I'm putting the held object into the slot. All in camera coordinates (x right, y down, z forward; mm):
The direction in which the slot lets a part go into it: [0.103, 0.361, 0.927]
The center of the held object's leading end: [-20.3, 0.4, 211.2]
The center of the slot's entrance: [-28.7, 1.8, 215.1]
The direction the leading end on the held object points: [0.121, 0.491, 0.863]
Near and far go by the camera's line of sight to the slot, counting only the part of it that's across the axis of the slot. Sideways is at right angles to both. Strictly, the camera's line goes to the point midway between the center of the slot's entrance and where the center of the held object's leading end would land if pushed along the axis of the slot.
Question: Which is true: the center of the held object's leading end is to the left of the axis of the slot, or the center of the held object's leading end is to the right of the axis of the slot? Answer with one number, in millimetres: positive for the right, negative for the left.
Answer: 8
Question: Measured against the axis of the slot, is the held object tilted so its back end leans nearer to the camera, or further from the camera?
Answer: Further
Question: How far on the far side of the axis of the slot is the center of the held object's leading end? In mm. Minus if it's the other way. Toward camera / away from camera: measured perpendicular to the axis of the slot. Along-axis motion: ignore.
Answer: -5
